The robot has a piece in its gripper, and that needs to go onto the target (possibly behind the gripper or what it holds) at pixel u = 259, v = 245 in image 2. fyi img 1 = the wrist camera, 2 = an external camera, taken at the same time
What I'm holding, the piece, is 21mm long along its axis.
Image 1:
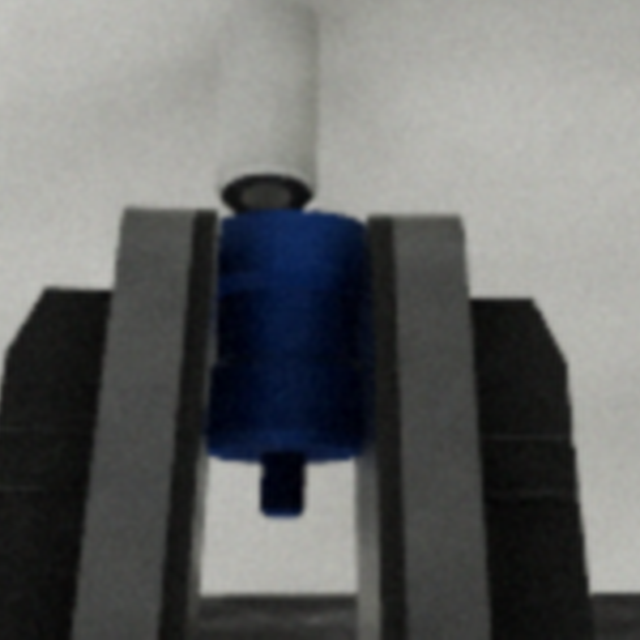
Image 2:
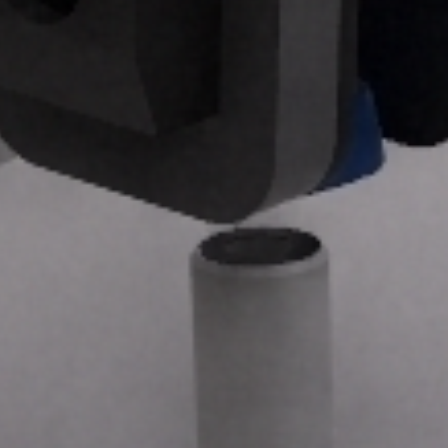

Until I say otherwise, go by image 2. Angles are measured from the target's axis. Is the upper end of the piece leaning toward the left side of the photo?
Yes
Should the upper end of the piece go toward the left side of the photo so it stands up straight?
No
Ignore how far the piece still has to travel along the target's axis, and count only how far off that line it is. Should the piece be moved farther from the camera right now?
Yes
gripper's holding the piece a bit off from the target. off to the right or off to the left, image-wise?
to the right
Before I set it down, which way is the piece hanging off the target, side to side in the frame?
Right
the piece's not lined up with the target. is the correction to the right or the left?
to the left
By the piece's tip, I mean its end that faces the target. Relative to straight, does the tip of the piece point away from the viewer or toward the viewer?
toward
